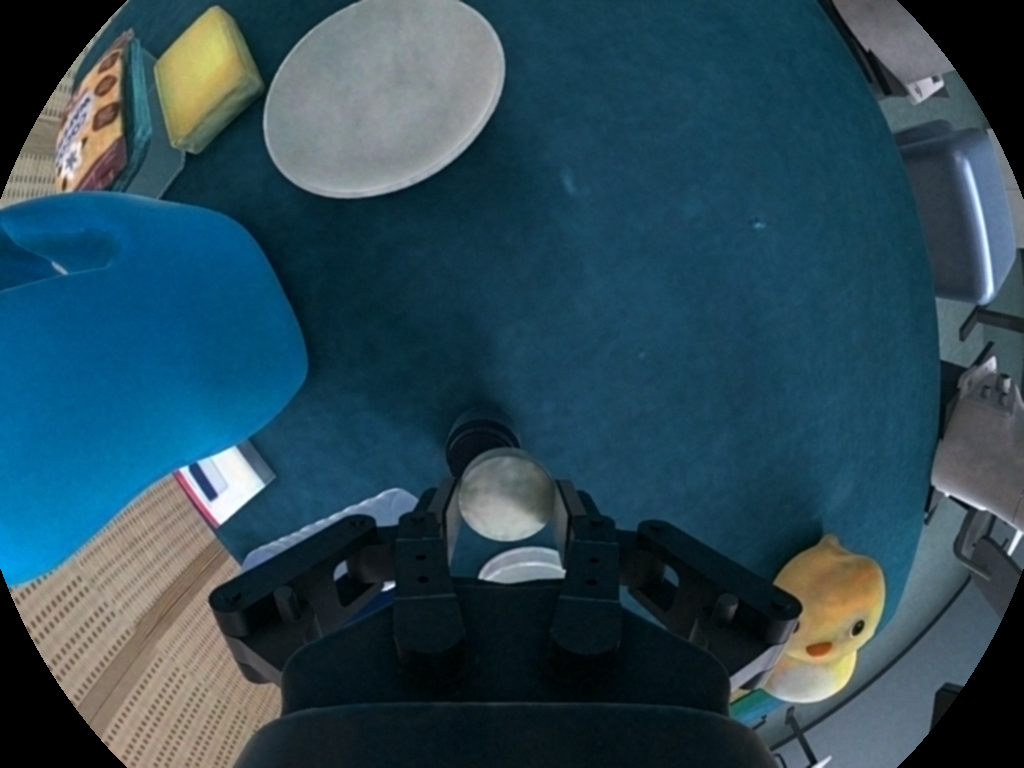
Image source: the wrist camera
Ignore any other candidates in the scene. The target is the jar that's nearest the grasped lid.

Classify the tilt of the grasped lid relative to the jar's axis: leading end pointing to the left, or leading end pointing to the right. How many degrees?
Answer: 1° right

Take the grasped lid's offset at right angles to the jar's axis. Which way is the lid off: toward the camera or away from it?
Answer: Toward the camera, 2.6 mm.

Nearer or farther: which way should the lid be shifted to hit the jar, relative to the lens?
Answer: Farther

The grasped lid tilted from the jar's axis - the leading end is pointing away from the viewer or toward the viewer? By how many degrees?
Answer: 4° away

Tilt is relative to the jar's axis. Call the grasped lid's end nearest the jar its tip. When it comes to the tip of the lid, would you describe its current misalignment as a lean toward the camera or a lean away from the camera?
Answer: Away
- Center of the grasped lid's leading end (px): [506, 490]
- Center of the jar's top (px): [481, 464]
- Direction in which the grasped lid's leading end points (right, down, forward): [-0.01, -0.18, 0.98]
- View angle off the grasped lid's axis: 27°
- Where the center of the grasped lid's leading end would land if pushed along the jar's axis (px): [507, 462]
